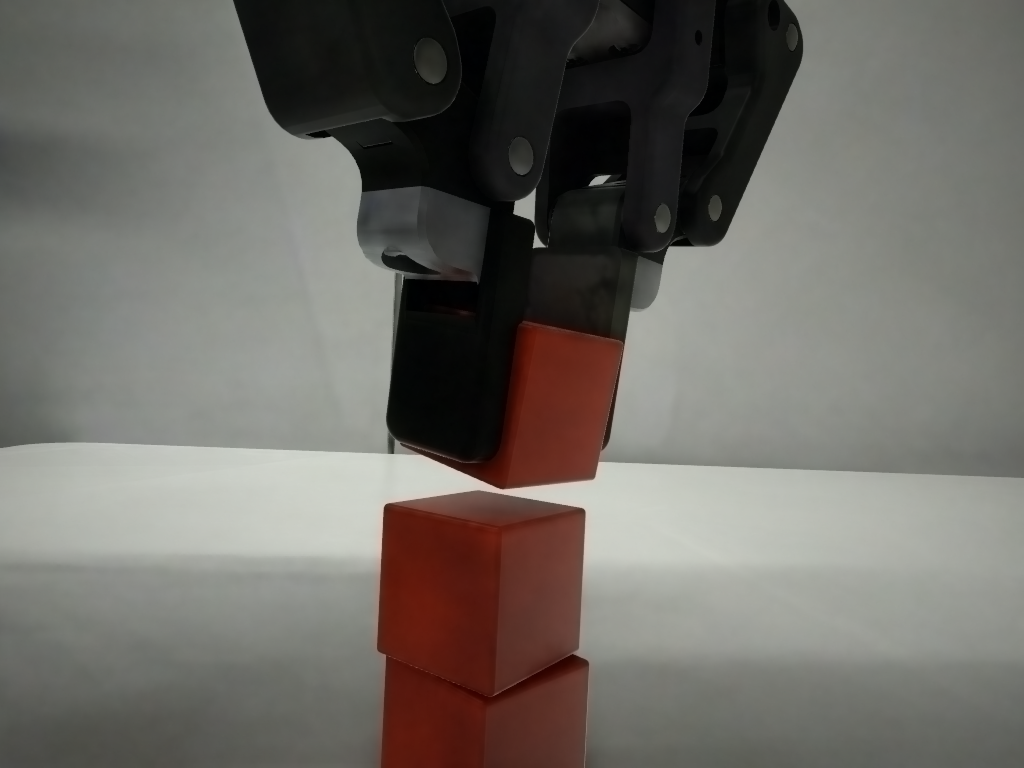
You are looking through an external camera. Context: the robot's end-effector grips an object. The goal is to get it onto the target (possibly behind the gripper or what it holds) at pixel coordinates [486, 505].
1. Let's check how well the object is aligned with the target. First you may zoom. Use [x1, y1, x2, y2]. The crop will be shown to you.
[240, 300, 630, 690]
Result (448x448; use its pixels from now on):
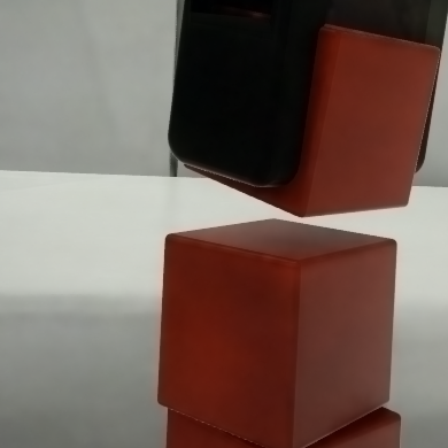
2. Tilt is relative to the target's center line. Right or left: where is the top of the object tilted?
right
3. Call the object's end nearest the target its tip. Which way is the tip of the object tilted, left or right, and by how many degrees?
Left, 8 degrees
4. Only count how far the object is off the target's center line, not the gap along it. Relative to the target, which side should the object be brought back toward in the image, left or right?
Left
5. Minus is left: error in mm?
2 mm
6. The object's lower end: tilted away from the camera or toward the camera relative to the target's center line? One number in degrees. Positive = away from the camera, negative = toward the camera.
+6
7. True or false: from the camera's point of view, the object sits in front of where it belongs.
False
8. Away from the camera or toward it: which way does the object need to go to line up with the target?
toward
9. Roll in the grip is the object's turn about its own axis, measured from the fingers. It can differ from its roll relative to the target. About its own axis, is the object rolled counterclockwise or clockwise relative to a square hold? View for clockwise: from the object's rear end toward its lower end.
Counterclockwise
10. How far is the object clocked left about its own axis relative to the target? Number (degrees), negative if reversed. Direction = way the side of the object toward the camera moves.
+4
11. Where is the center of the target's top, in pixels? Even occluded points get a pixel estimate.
(283, 236)
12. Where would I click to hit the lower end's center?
(296, 188)
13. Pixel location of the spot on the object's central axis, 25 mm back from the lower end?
(327, 29)
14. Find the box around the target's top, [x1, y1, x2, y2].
[161, 217, 400, 261]
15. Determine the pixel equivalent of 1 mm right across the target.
6.6
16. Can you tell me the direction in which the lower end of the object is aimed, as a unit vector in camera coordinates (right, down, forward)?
[-0.19, 0.98, 0.11]
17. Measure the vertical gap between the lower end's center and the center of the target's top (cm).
0.7 cm
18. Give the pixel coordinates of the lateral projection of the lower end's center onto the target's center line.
(285, 189)
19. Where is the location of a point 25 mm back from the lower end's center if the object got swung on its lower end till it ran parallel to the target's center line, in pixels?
(304, 26)
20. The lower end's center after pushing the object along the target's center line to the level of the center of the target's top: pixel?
(294, 233)
